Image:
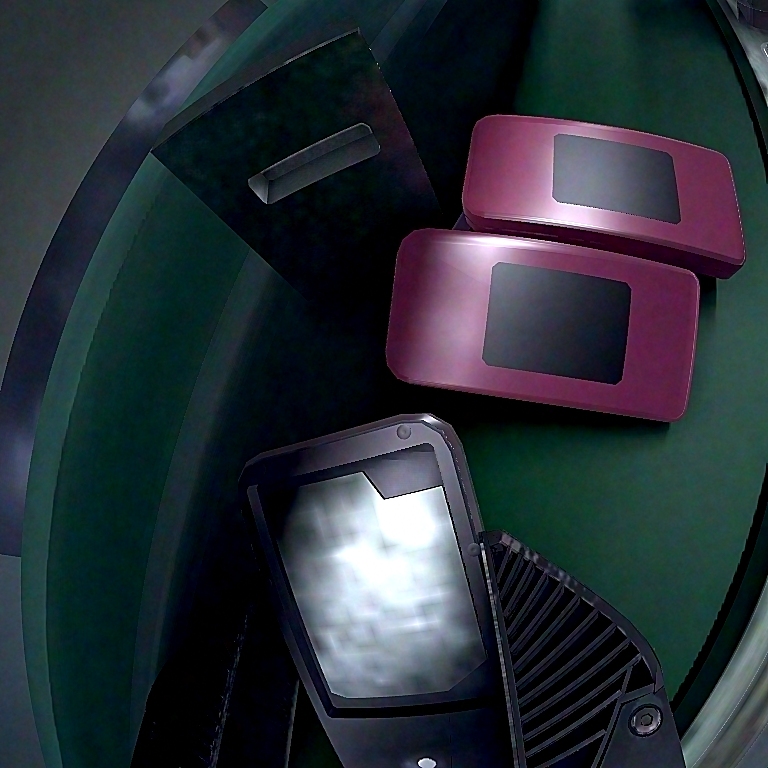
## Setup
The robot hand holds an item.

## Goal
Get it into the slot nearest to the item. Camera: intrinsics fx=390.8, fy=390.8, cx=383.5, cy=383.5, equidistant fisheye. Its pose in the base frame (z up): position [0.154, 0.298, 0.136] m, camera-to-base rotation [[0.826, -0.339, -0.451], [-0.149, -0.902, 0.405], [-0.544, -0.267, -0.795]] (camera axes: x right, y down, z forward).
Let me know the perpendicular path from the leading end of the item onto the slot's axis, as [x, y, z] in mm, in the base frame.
[-3.0, 0.0, -3.1]
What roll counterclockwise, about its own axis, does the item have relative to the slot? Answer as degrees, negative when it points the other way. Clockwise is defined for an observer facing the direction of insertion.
-4.8
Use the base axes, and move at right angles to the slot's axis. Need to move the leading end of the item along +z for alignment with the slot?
No
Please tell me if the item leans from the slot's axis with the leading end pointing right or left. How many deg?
8.3 deg left
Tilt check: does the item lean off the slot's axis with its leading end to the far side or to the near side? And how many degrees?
15.0 deg to the near side
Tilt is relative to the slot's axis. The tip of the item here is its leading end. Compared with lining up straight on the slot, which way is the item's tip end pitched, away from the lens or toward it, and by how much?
Toward the lens, 15.0°
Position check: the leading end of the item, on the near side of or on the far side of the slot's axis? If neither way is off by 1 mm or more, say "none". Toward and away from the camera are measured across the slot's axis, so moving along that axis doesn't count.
Near side
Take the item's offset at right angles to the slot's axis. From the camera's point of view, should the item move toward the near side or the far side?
Toward the far side.
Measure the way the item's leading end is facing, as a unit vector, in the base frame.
[0.05, 0.96, 0.29]
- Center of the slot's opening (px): [312, 164]
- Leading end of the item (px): [334, 433]
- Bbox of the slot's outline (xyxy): [244, 120, 382, 206]
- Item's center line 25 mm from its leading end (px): [363, 537]
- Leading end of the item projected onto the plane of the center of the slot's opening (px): [312, 155]
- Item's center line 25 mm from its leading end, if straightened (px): [348, 542]
